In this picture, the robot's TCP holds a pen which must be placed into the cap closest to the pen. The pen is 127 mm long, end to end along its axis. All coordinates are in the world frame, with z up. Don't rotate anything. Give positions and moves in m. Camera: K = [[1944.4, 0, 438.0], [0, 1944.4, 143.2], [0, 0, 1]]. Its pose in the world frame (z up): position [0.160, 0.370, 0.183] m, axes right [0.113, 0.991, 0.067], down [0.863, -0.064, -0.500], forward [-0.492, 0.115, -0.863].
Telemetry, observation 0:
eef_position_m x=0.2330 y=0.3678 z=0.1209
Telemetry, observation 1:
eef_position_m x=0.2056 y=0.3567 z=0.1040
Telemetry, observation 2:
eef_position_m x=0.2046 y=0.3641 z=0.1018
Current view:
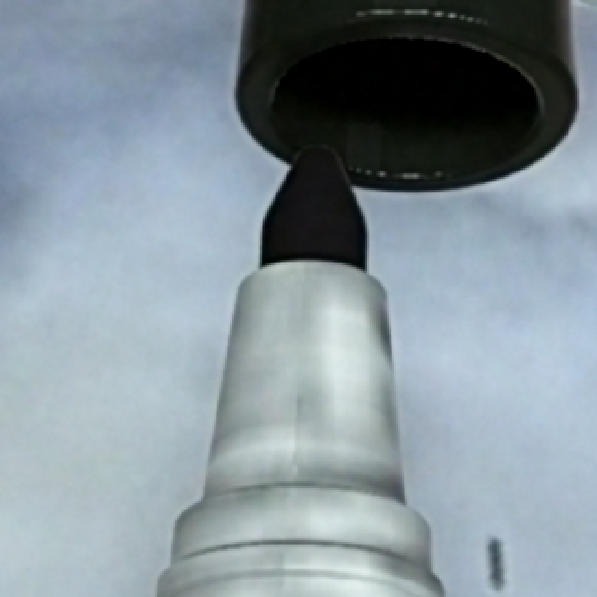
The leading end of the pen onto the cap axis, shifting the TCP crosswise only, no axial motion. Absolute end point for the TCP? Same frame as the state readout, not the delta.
x=0.2051 y=0.3682 z=0.1056
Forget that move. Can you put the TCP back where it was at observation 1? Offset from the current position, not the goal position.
x=0.0010 y=-0.0074 z=0.0022
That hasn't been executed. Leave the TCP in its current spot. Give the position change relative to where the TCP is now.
x=0.0000 y=0.0000 z=0.0000
